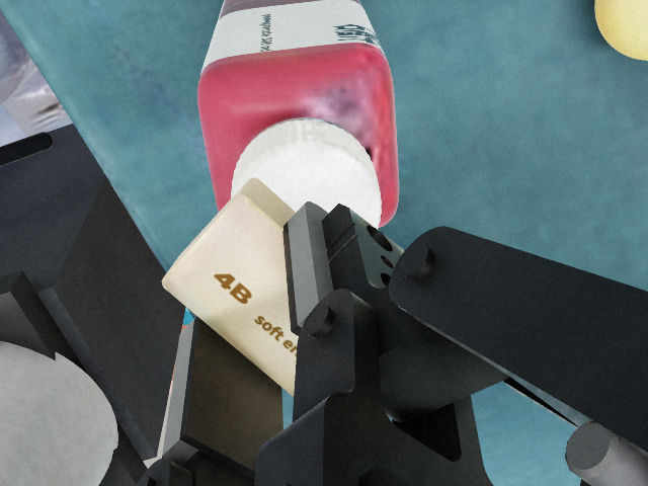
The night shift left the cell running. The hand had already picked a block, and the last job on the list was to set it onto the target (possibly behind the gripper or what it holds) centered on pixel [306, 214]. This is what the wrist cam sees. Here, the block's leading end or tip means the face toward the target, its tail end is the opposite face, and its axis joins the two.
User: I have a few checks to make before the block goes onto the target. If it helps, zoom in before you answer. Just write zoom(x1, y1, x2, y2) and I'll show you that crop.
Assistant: zoom(60, 50, 420, 410)
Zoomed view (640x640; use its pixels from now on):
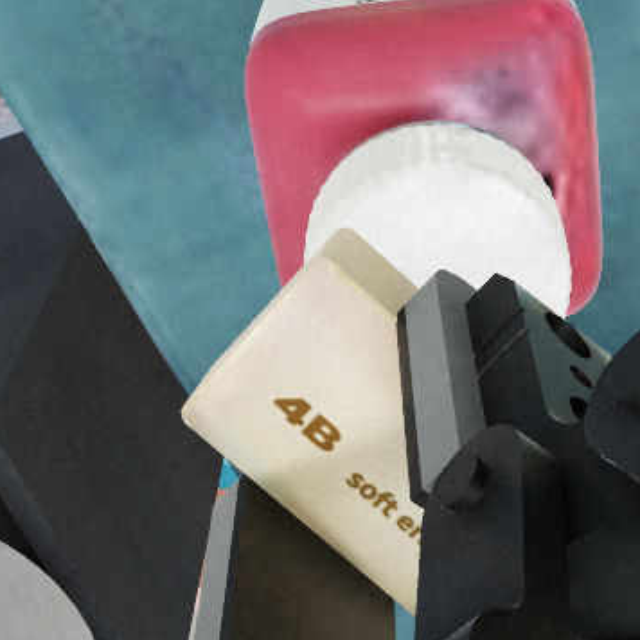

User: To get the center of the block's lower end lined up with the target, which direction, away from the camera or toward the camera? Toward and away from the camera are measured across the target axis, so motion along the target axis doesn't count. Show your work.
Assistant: Leading end at (407, 418), target at (438, 292)
Gap along the axis ≈ 36.8 mm
Pushed straight on, it lands at (404, 282)
Its miss has a component of 11.9 px toward the camera
Scale that way ≈ 6.11 px/mm
Offset = 11.9 / 6.11 = 1.9 mm
Answer: away

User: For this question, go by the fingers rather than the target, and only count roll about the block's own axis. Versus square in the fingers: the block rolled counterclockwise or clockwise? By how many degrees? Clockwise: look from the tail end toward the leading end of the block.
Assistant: clockwise, 1 degree

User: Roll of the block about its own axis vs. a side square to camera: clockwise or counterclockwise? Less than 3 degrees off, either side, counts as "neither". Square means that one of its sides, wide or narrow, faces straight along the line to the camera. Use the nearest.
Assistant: clockwise

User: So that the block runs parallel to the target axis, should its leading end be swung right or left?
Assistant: left

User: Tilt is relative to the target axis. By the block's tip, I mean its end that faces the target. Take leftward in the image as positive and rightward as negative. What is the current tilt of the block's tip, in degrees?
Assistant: -9°

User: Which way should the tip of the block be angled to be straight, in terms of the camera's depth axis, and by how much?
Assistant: Toward the camera, 8°

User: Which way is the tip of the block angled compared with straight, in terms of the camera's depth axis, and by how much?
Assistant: Away from the camera, 8°

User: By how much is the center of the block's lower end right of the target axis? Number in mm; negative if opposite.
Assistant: -4.8

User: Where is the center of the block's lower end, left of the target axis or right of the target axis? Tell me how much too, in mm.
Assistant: left, 4.8 mm
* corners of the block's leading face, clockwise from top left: (344, 221), (613, 464), (464, 594), (202, 372)
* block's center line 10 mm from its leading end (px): (395, 455)
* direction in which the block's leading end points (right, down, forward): [0.10, -0.37, 0.92]
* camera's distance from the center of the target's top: 19.4 cm
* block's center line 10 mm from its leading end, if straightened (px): (408, 465)
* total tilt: 11 degrees
